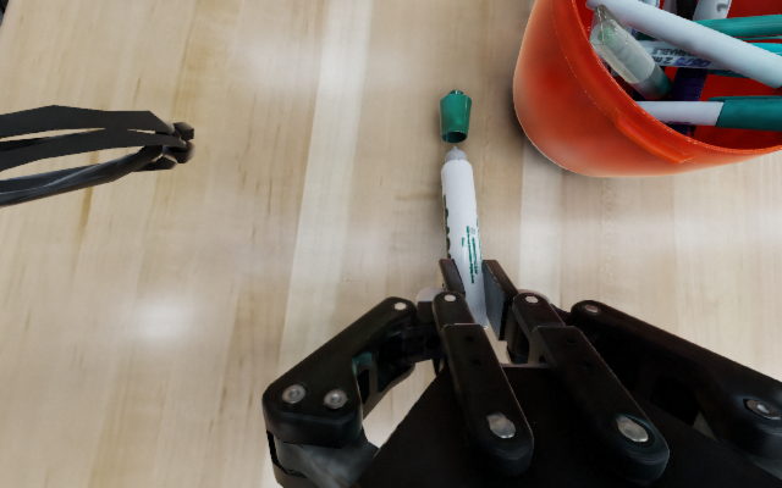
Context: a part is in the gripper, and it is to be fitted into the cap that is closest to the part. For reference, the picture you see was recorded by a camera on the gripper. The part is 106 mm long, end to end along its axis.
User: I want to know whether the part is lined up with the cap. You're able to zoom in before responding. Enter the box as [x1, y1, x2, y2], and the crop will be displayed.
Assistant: [380, 100, 510, 230]
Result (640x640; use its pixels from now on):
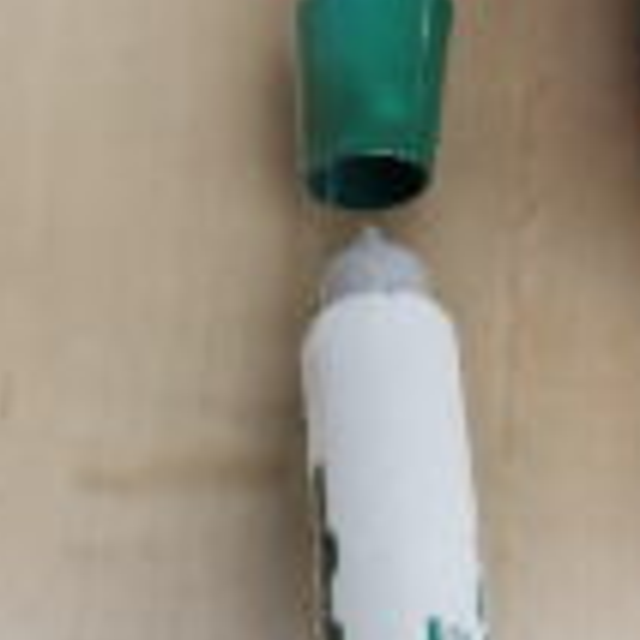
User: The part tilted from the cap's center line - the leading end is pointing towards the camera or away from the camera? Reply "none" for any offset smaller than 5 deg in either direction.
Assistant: away
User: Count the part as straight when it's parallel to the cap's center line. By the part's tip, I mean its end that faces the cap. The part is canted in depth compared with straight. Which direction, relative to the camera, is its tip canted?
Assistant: Away from the camera
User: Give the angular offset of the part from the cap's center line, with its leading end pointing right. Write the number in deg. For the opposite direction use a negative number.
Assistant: -5.2
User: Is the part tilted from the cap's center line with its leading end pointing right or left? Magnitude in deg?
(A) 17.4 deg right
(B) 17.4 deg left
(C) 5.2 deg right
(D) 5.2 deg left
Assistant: D
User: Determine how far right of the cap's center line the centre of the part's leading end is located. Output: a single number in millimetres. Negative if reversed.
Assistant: 0.3
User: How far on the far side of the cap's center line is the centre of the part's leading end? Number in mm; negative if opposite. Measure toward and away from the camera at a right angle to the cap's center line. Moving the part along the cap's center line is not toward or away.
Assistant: 2.4
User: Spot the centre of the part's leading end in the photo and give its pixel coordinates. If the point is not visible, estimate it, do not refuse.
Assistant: x=368, y=227
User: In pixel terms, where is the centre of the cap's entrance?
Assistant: x=367, y=183
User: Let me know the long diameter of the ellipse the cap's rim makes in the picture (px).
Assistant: 119
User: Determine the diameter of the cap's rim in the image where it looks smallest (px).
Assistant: 54
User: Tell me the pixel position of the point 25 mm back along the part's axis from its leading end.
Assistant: x=383, y=403
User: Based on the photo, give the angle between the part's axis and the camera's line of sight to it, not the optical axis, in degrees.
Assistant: 51.6
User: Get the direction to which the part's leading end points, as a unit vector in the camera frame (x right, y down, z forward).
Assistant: [0.01, -0.92, 0.39]
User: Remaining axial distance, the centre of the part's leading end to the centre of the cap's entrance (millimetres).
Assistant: 4.5 mm
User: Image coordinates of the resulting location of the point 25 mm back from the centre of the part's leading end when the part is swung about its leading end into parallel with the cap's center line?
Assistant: x=362, y=426
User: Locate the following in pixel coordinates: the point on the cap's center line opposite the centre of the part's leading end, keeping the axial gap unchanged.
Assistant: x=366, y=218
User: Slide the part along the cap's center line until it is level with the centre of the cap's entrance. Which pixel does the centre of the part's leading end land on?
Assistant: x=369, y=192
